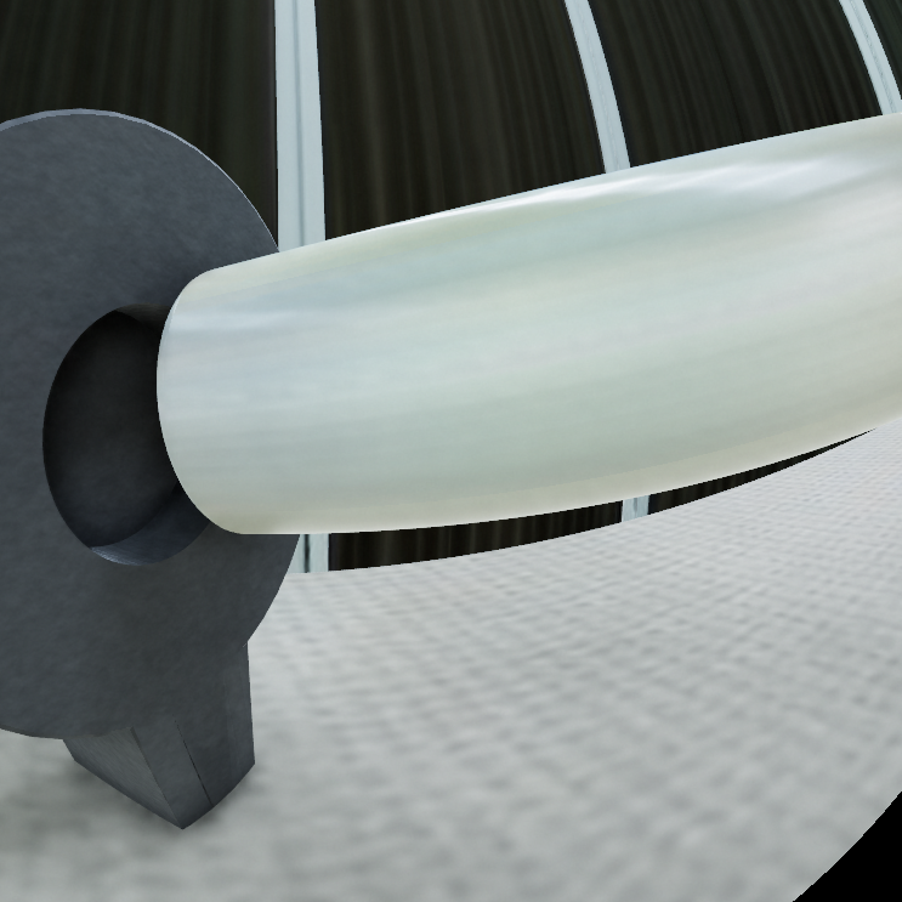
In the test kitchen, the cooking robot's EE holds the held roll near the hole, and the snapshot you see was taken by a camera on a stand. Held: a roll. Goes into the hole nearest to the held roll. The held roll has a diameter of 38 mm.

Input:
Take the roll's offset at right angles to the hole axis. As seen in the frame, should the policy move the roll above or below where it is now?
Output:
Below

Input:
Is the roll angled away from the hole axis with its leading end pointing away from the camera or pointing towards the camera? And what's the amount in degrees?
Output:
7° towards

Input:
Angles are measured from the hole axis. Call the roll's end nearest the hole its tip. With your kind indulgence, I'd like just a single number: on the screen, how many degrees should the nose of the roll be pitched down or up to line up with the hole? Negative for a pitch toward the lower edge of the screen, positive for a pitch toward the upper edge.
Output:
+8°

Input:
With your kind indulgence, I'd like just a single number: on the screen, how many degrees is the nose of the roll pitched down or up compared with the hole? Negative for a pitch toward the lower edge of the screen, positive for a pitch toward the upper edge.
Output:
-8°

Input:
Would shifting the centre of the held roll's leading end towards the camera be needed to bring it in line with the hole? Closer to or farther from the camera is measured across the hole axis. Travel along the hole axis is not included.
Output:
yes

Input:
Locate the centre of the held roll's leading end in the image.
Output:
[233, 401]

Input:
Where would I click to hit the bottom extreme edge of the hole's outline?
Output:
[149, 564]

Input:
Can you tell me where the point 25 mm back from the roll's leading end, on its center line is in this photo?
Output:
[404, 377]

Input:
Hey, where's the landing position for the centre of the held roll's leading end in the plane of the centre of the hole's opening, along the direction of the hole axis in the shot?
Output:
[187, 399]

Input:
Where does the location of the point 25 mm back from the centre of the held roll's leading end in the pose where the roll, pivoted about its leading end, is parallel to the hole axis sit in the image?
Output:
[398, 404]
